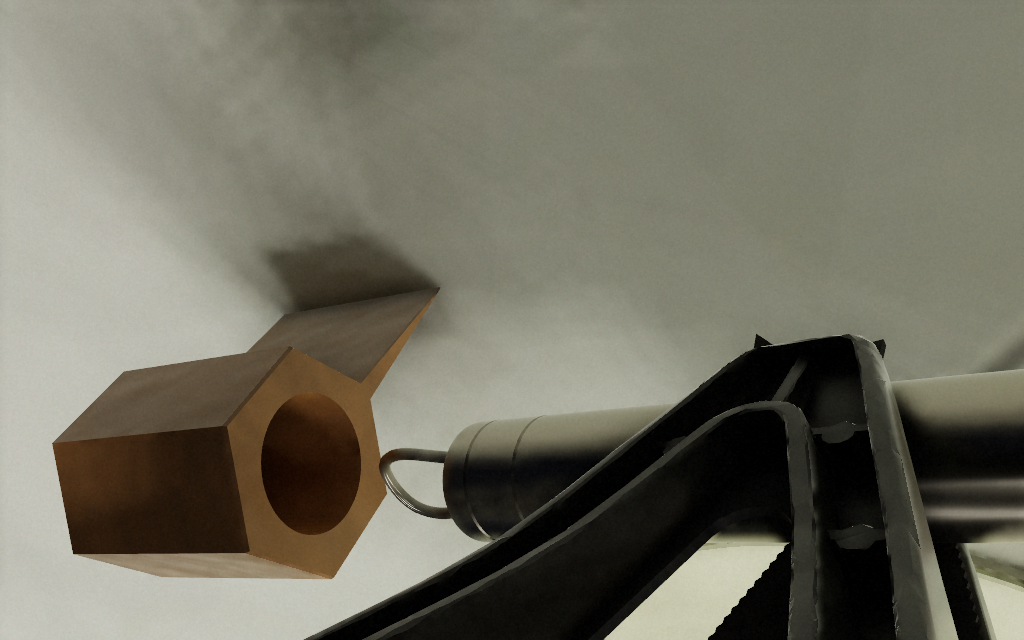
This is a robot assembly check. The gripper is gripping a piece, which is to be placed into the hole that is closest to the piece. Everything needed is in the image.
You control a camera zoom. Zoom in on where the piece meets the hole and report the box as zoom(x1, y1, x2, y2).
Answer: zoom(130, 140, 630, 640)
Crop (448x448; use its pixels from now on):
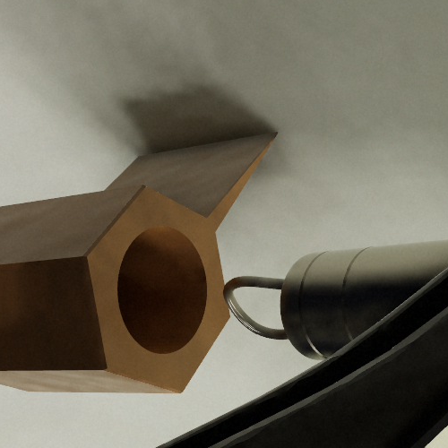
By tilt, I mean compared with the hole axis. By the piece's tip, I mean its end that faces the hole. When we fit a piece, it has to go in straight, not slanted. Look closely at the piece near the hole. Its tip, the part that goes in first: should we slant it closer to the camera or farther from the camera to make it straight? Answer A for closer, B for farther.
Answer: A
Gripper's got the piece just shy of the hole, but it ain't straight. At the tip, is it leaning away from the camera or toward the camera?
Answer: Away
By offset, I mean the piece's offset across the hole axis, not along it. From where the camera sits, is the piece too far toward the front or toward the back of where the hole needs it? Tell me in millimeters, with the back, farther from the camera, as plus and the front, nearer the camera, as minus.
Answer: +4.5 mm
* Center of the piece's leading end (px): (232, 309)
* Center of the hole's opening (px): (164, 289)
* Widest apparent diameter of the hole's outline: 128 px
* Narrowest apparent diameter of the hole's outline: 89 px
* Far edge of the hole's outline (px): (206, 287)
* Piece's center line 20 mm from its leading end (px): (331, 304)
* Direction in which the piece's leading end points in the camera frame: [-0.76, 0.14, 0.63]
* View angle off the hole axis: 46°
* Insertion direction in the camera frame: [-0.84, 0.12, 0.54]
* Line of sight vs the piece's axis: 43°
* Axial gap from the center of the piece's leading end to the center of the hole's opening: 9.8 mm
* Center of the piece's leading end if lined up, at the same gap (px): (212, 286)
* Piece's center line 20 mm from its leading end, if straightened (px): (341, 304)
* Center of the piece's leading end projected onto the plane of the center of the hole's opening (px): (185, 312)
